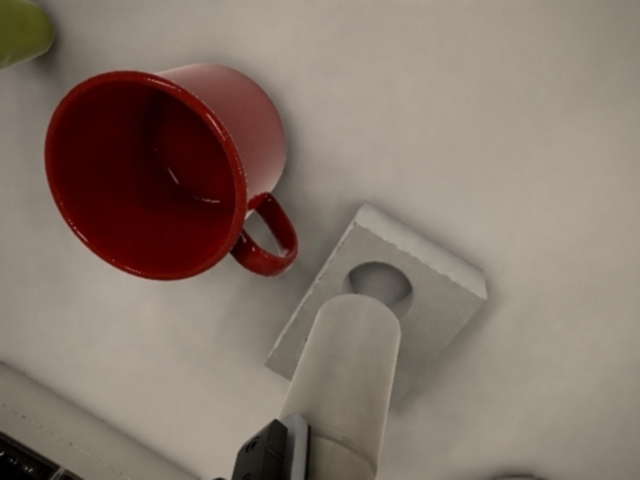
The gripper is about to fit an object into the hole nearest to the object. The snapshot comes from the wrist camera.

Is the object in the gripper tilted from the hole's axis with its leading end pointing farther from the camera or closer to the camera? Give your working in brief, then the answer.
Leading end at (358, 324)
50 mm back along its center line: (332, 419)
If it were straight, that would be at (336, 403)
The difference has a component of 17.6 px farther from the camera
At about 2.13 px/mm, that's 17.6 / 2.13 = 8.3 mm
Its tail end leans asin(8.3 / 50) = 10° that way, so its leading end points closer to the camera
Answer: closer
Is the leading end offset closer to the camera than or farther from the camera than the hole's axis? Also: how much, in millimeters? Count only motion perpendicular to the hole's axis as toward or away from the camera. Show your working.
Leading end at (358, 324), hole at (376, 293)
Gap along the axis ≈ 45.7 mm
Pushed straight in, it lands at (372, 275)
Its miss has a component of 16.4 px closer to the camera
Scale that way ≈ 1.67 px/mm
Offset = 16.4 / 1.67 = 9.8 mm
Answer: closer, 9.8 mm
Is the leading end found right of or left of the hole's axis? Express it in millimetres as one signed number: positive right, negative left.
-4.5
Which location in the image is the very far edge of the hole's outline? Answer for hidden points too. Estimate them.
(369, 322)
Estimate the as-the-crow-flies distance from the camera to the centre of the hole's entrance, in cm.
26.7 cm
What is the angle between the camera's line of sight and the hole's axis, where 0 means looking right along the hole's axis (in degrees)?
31 deg
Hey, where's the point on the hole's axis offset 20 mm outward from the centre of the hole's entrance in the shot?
(371, 313)
